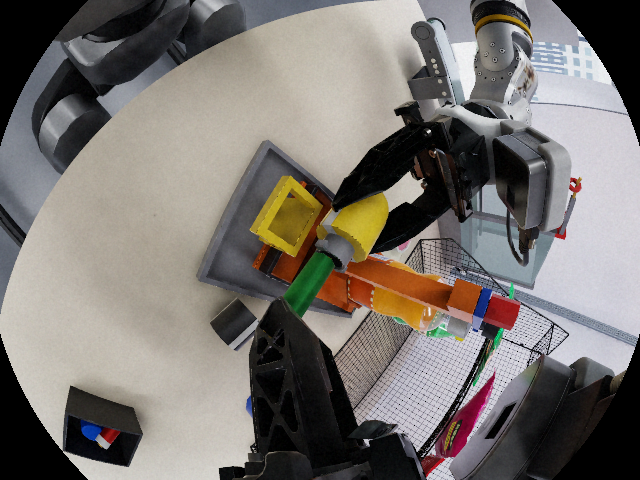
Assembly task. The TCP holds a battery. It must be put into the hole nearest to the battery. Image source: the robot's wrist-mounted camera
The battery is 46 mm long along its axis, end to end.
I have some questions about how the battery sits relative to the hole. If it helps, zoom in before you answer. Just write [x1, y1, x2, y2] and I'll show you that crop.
[280, 230, 380, 330]
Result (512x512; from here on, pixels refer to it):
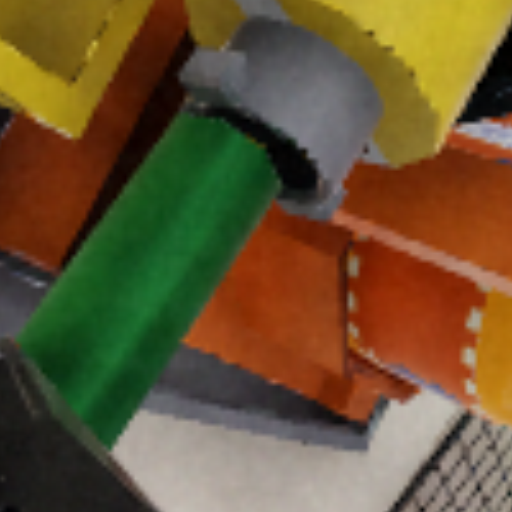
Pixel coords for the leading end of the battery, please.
(226, 155)
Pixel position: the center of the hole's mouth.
(254, 154)
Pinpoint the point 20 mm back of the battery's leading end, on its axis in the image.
(131, 293)
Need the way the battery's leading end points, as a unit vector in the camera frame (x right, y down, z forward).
[0.51, -0.69, 0.52]
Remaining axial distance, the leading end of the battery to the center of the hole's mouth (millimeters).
1.9 mm
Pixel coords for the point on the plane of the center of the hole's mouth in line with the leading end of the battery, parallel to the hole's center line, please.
(235, 142)
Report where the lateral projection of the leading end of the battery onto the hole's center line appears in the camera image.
(245, 167)
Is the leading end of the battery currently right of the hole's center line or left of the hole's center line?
left
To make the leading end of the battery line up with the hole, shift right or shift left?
right
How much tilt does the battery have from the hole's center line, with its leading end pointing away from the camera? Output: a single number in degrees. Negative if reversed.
+8
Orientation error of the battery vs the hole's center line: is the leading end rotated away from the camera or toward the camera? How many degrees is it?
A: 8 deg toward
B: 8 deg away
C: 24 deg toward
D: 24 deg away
B
